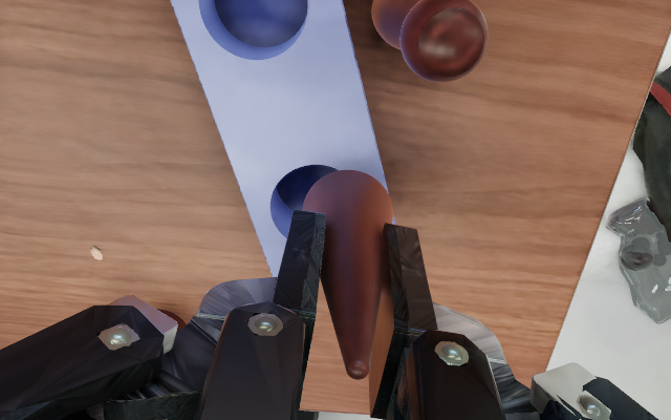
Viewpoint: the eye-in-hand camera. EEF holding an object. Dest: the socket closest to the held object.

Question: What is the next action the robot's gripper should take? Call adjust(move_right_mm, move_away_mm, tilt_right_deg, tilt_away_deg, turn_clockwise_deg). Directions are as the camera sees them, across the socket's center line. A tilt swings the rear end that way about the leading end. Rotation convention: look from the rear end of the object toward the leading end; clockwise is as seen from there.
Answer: adjust(-8.7, 1.4, 1, 9, 0)

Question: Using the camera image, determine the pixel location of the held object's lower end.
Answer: (347,214)

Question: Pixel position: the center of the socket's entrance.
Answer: (316,207)

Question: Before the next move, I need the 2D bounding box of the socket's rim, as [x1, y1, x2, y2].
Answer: [270, 164, 361, 248]

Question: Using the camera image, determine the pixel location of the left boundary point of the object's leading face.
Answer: (302,216)

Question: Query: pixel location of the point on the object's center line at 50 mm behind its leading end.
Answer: (353,292)

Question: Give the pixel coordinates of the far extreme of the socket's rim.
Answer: (319,248)

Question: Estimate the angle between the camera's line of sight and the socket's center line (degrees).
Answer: 25 degrees

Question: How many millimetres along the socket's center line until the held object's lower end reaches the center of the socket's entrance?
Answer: 8.4 mm

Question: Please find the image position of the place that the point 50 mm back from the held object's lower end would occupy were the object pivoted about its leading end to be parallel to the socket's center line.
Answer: (361,330)

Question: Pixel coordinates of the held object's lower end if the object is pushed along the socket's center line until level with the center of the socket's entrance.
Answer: (346,201)
